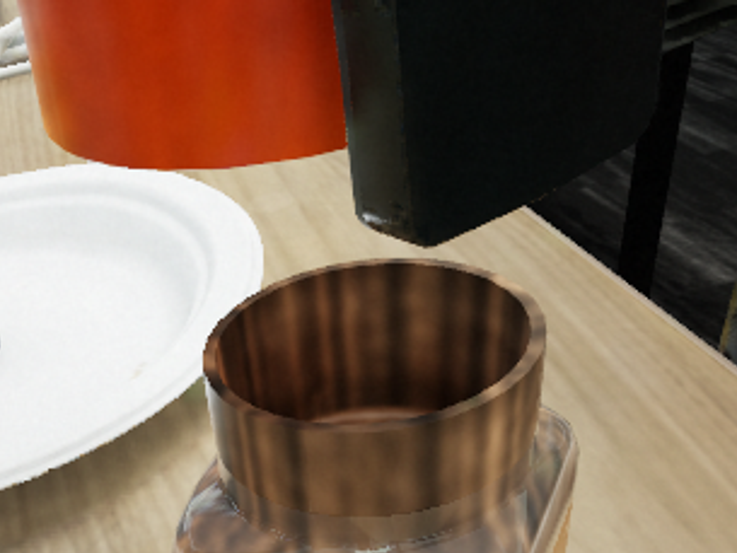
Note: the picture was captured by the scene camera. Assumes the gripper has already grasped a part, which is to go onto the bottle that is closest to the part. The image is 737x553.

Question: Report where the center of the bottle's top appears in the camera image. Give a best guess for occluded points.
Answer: (366, 335)

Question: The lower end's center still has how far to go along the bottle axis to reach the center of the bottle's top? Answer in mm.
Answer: 30 mm

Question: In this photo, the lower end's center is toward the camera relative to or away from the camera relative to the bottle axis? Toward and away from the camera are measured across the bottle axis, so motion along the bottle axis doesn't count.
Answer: toward

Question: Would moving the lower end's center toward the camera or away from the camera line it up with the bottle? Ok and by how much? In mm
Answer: away, 4 mm

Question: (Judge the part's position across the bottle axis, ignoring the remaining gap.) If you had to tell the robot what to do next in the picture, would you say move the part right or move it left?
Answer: I'd say move it right.

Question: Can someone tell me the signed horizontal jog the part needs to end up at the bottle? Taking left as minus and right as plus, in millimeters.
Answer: +7 mm

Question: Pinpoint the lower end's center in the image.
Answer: (283, 68)

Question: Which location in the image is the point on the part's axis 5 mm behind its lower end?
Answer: (278, 7)

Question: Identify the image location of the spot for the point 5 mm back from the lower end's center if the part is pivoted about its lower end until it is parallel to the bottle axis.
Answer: (278, 7)

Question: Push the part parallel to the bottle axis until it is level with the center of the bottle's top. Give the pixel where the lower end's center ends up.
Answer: (306, 361)

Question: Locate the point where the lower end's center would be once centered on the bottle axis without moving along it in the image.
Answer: (356, 41)
